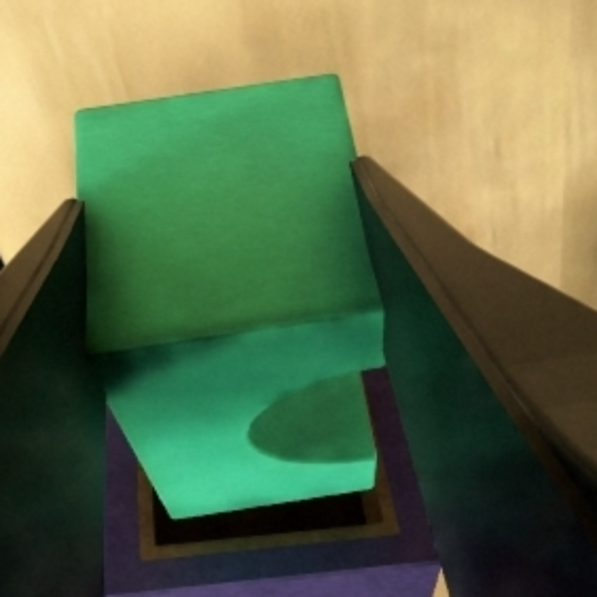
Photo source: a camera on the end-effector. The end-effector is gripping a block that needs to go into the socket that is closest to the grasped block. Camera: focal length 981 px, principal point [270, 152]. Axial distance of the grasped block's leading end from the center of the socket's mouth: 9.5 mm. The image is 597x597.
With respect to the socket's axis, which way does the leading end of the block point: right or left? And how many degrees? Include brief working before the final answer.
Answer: Leading end at [260, 407]
50 mm back along its center line: [238, 288]
If it were straight, that would be at [268, 214]
The difference has a component of 26.7 px left
At about 6.62 px/mm, that's 26.7 / 6.62 = 4.0 mm
Its tail end leans asin(4.0 / 50) = 5° that way, so its leading end points right
=> right, 5 degrees
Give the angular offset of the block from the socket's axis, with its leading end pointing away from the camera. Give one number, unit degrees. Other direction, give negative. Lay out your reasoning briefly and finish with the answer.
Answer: Leading end at [260, 407]
50 mm back along its center line: [238, 288]
If it were straight, that would be at [268, 214]
The difference has a component of 65.6 px toward the camera
At about 4.74 px/mm, that's 65.6 / 4.74 = 13.8 mm
Its tail end leans asin(13.8 / 50) = 16° that way, so its leading end points away from the camera
=> +16
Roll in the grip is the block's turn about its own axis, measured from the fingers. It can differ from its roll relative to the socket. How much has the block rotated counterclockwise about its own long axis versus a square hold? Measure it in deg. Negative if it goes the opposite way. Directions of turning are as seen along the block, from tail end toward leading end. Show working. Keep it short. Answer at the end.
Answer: Across its leading end, its midline runs from [163, 422] to [356, 393]
Square in the fingers, that would run from [163, 421] to [356, 393]
So it's rolled about 0°
=> 0
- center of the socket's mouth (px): [257, 436]
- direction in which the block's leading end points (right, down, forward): [0.06, 0.56, 0.82]
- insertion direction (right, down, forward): [-0.03, 0.77, 0.64]
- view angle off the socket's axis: 34 degrees
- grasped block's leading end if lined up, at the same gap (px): [258, 406]
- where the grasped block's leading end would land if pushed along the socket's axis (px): [258, 437]
